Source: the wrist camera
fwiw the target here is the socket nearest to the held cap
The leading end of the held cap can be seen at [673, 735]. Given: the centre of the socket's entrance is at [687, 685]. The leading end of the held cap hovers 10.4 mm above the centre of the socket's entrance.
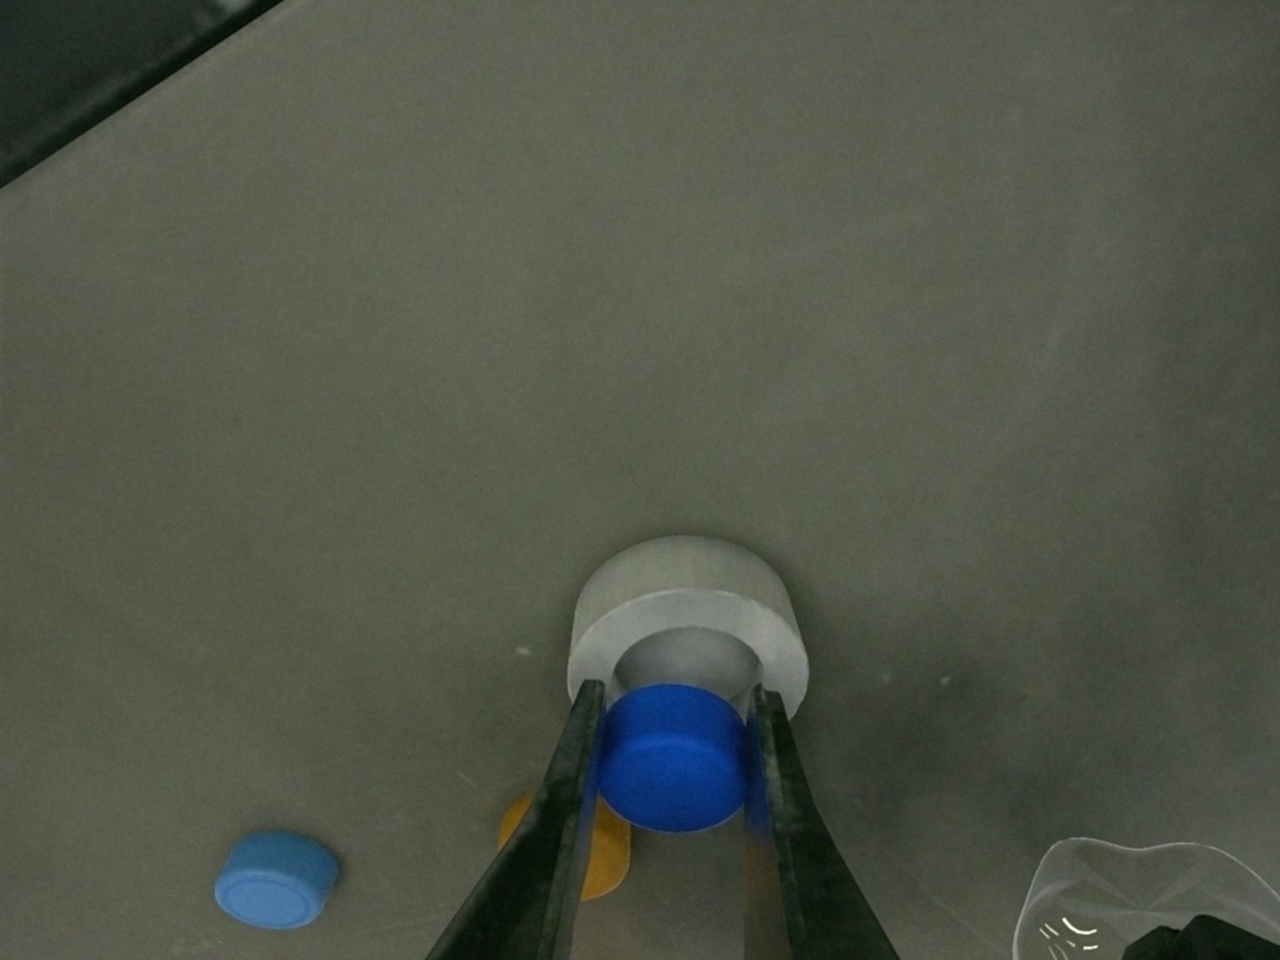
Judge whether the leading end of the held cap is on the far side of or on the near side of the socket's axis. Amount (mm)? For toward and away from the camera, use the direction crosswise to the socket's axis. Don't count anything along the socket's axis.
Far side, 3.6 mm
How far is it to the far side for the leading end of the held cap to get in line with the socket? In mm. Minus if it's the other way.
-3.6
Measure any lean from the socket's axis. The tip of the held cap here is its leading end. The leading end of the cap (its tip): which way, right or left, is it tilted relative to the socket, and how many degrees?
Right, 4°
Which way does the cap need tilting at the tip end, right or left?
Left
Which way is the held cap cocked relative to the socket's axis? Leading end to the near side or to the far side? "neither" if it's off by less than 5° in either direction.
neither
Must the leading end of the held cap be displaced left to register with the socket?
No
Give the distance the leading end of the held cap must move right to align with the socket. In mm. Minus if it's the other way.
+3.9
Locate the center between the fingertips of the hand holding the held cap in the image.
[673, 732]
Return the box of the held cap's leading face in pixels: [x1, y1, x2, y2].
[601, 683, 746, 781]
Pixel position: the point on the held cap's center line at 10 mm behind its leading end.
[672, 776]
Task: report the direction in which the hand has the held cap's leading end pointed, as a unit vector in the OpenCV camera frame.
[0.07, -0.50, 0.86]
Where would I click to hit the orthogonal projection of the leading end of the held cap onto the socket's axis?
[691, 722]
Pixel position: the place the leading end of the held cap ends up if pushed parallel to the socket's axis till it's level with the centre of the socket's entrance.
[671, 697]
